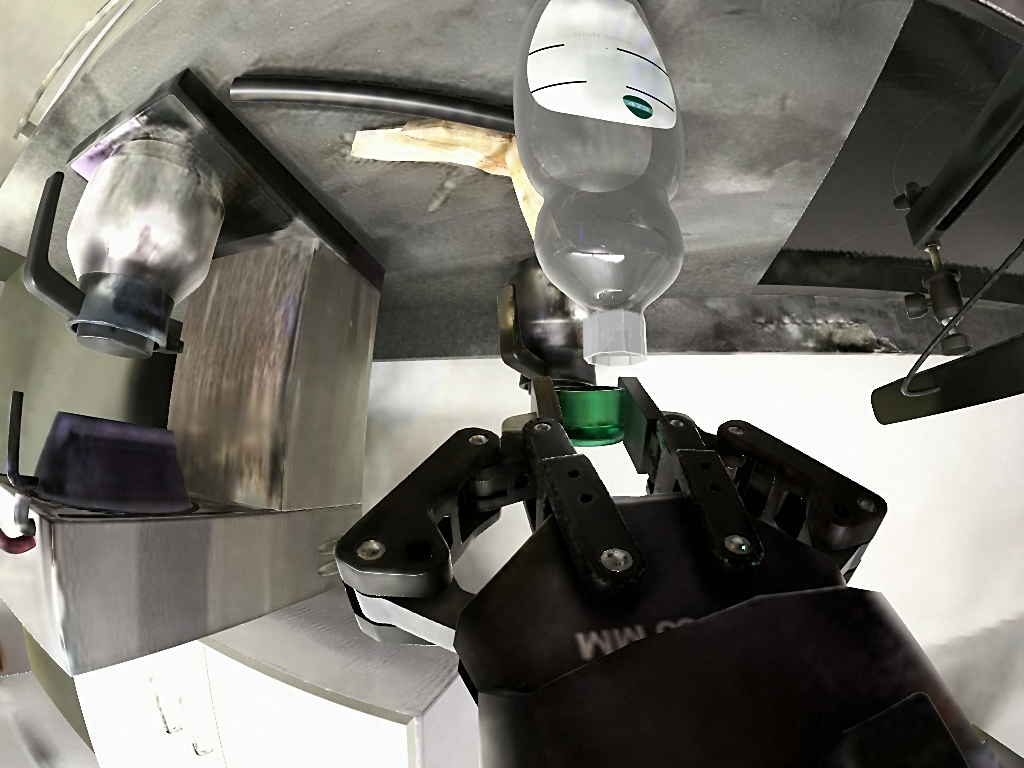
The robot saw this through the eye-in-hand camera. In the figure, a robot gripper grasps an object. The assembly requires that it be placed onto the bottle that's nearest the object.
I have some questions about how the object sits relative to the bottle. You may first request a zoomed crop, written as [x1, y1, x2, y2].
[450, 310, 690, 550]
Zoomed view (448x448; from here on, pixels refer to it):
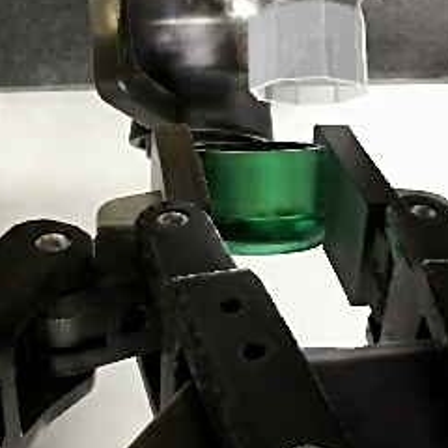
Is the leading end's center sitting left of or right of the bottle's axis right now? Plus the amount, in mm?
left, 11.5 mm
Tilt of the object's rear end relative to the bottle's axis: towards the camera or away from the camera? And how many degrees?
away, 14 deg
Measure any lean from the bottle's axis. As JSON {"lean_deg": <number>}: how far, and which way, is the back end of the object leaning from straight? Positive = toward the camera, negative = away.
{"lean_deg": -14}
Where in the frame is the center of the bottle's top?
(309, 92)
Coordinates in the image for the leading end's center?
(254, 145)
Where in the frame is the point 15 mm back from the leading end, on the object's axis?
(254, 218)
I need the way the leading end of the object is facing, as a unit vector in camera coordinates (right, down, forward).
[-0.02, -1.00, -0.05]
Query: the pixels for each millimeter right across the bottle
4.8
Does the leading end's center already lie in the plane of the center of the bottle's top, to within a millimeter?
no
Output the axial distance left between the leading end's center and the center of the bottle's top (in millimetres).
11.2 mm
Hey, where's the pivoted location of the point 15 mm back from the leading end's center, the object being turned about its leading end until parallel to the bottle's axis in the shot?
(253, 219)
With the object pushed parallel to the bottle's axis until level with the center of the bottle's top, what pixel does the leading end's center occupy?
(254, 92)
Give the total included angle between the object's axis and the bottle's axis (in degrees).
14 deg
